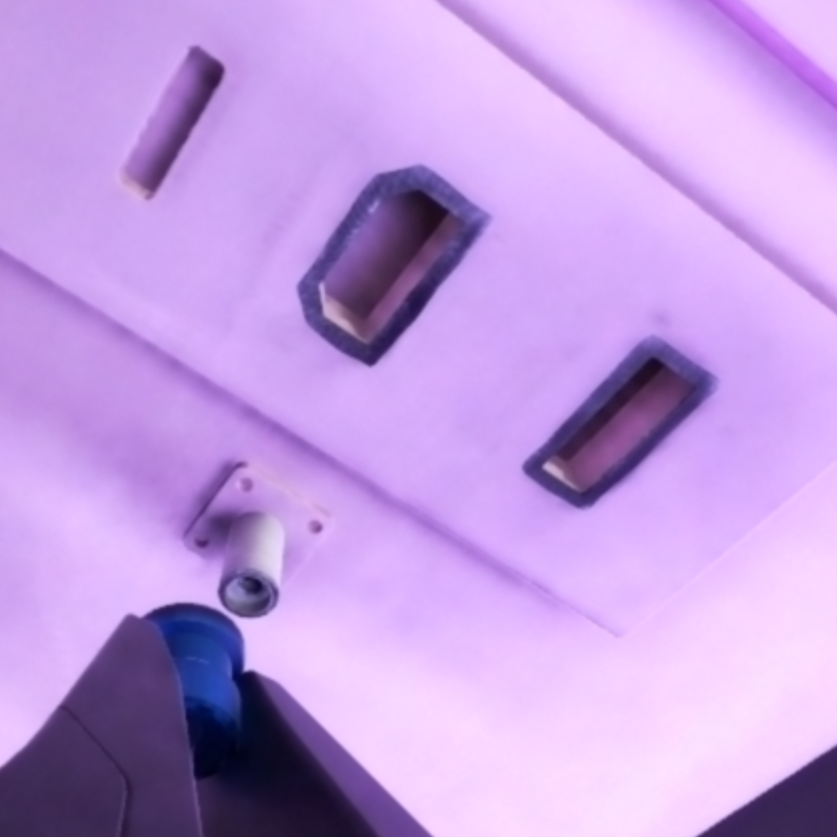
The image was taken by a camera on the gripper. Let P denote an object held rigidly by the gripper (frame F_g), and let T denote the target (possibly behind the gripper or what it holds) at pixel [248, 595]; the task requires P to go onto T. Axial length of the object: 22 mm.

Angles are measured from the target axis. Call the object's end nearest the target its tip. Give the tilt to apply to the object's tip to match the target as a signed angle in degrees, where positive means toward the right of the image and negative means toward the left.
+6°

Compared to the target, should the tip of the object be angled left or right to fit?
Right.

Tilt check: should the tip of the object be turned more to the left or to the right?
right

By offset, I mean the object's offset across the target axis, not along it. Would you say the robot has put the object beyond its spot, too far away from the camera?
No

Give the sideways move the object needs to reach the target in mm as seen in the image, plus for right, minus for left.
+6.5 mm
